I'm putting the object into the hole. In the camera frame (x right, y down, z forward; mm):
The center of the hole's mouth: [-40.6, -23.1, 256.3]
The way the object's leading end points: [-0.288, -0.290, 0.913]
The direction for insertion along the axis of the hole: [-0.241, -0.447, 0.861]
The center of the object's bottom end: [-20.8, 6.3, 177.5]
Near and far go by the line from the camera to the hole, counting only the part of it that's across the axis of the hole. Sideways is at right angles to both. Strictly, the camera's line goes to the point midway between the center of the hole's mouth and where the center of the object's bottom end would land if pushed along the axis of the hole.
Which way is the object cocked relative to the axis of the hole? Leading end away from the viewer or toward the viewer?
Away
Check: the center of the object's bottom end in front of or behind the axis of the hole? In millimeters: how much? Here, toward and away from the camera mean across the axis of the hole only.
10.2 mm in front
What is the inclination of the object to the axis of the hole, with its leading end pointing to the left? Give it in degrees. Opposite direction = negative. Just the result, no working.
5
